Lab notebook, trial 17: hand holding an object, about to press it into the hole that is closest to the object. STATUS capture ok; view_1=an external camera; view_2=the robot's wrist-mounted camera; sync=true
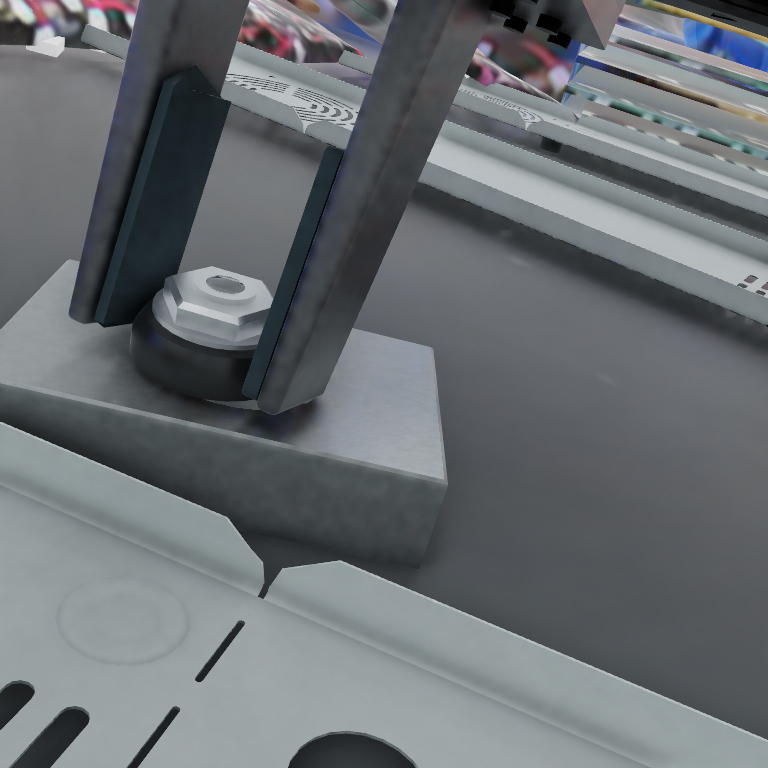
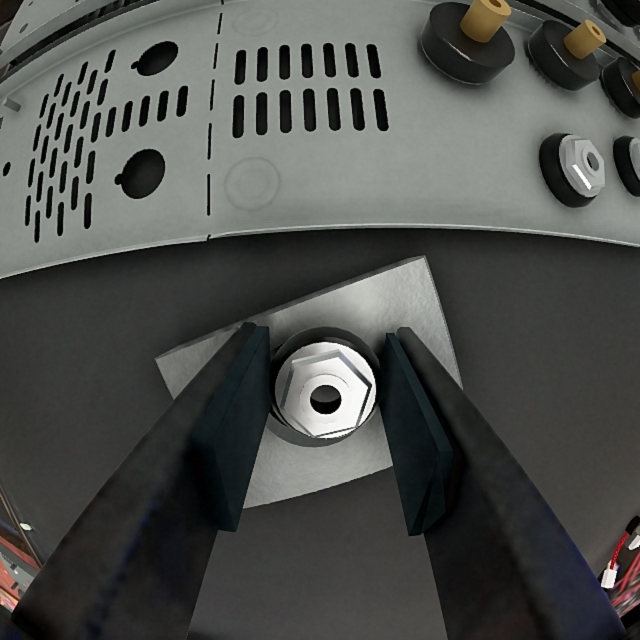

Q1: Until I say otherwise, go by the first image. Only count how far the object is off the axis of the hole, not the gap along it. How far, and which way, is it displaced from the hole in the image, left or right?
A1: 4.9 mm left
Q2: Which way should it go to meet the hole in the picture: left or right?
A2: Right
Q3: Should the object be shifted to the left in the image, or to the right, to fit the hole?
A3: It should be shifted to the right.
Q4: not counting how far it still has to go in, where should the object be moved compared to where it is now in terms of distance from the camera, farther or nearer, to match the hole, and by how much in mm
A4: farther, 2.9 mm
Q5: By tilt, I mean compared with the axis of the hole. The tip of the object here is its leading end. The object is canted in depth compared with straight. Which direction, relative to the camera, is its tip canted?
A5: Away from the camera
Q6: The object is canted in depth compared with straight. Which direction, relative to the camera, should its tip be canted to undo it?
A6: Toward the camera
